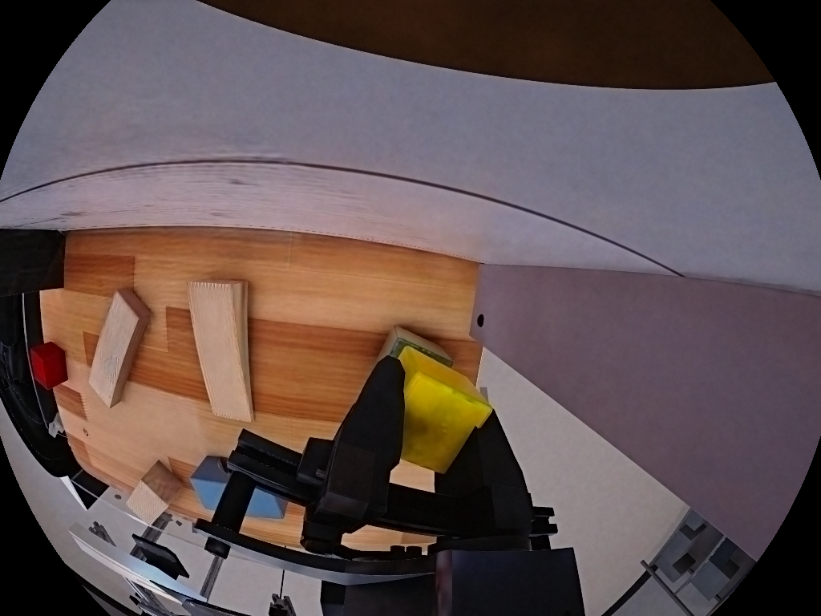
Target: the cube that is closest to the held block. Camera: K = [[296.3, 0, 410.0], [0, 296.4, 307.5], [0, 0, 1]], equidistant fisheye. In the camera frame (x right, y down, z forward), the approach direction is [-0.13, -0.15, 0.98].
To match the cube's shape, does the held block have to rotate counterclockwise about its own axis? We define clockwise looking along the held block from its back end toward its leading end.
Yes
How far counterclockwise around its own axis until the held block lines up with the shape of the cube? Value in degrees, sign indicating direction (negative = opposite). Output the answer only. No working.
4
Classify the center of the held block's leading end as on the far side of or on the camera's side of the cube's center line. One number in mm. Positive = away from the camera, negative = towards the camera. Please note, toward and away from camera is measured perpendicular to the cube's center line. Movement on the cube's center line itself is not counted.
-4
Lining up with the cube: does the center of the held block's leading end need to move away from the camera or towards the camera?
Away
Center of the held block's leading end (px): [418, 391]
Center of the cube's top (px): [413, 377]
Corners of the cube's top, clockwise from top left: [398, 336], [455, 362], [426, 413], [370, 391]
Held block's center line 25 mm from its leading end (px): [431, 424]
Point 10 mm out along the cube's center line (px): [416, 385]
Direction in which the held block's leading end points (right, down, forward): [-0.13, -0.15, 0.98]
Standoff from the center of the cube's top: 24 mm
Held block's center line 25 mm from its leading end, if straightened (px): [430, 424]
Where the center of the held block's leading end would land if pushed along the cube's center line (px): [410, 370]
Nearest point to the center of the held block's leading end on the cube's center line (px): [422, 399]
